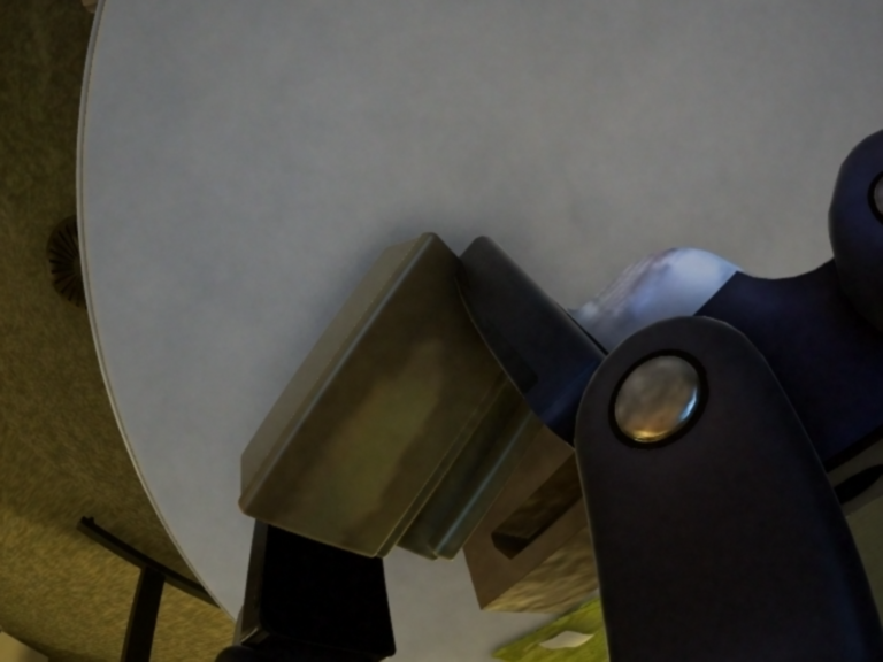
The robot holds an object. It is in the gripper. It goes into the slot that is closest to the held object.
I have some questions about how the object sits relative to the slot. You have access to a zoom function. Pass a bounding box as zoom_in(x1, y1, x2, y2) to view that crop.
zoom_in(80, 112, 630, 662)
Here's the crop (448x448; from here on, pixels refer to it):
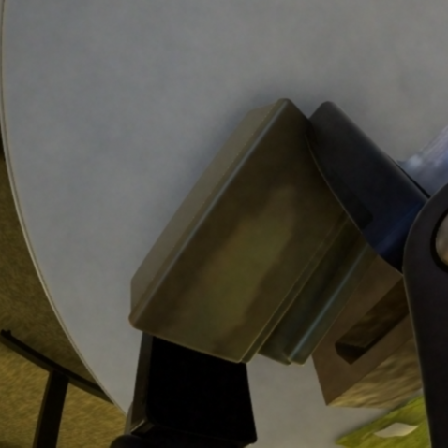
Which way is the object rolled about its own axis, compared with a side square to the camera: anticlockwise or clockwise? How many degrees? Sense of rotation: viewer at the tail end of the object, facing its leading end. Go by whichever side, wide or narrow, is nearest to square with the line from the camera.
Clockwise, 2°
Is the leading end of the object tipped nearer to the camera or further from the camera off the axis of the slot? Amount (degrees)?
Further, 1°
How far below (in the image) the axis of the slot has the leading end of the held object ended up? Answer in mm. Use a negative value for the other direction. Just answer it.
0.5
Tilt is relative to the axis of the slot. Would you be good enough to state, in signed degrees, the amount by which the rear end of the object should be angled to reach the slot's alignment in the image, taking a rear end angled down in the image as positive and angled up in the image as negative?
+10°
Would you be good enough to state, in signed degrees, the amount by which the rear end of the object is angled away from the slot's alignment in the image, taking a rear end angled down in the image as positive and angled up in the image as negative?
-10°
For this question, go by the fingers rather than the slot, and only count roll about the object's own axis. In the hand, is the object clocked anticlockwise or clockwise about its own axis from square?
Anticlockwise
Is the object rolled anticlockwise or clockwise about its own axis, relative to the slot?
Anticlockwise
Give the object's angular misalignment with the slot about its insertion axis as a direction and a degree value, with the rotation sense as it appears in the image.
anticlockwise 26 deg
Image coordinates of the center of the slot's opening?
(390, 309)
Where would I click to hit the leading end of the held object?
(340, 295)
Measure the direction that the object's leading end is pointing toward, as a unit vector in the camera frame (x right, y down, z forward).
[0.72, 0.57, 0.39]
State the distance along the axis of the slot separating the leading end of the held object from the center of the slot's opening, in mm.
17.7 mm
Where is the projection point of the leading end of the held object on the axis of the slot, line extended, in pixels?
(342, 293)
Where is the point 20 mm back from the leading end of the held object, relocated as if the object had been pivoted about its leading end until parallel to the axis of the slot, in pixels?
(269, 271)
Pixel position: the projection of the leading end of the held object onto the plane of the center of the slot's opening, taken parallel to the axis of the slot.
(389, 310)
